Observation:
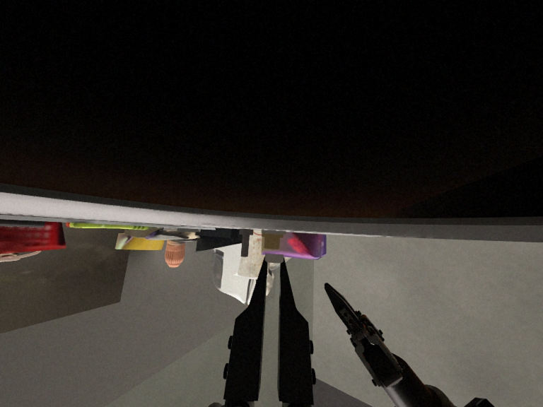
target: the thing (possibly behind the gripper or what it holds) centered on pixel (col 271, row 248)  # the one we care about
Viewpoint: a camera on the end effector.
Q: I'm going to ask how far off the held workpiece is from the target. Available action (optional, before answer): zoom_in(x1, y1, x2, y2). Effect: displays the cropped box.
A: zoom_in(240, 210, 340, 310)
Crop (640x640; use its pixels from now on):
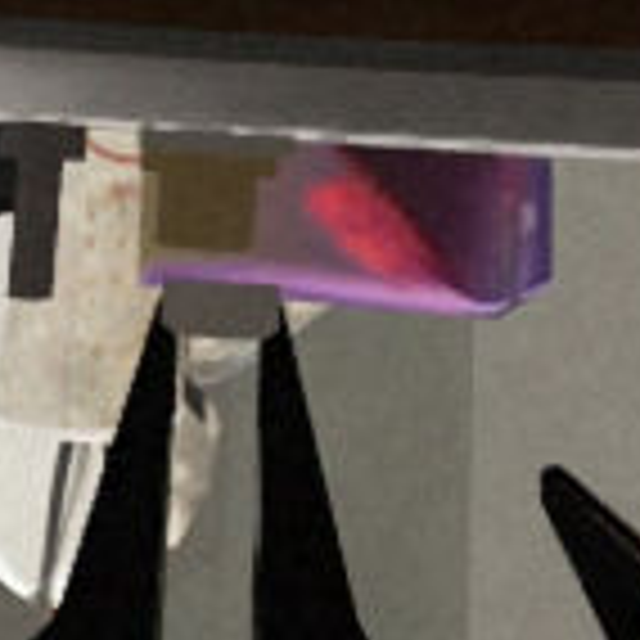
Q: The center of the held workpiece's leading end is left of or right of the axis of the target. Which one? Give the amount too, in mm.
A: 1.9 mm right
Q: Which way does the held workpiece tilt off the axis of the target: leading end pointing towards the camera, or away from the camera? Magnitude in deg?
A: 8° away
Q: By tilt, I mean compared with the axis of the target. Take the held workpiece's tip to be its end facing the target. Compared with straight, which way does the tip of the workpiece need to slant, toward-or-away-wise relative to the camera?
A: Toward the camera
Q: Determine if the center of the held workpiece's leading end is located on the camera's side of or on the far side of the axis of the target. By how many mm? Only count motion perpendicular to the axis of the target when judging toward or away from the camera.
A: Hard to tell from this view: probably between 15.0 mm to the camera's side and 4.0 mm to the far side. I'd look again from closer, or from another side.
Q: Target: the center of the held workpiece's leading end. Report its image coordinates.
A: (221, 282)
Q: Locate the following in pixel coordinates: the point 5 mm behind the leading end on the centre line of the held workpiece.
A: (219, 336)
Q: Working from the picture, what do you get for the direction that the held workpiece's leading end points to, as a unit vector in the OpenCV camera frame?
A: [0.05, -0.95, 0.30]
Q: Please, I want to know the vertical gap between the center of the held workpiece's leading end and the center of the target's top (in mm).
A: 3.5
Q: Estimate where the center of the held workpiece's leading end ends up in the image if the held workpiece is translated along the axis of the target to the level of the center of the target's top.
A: (223, 246)
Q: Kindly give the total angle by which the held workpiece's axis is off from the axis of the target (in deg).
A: 8
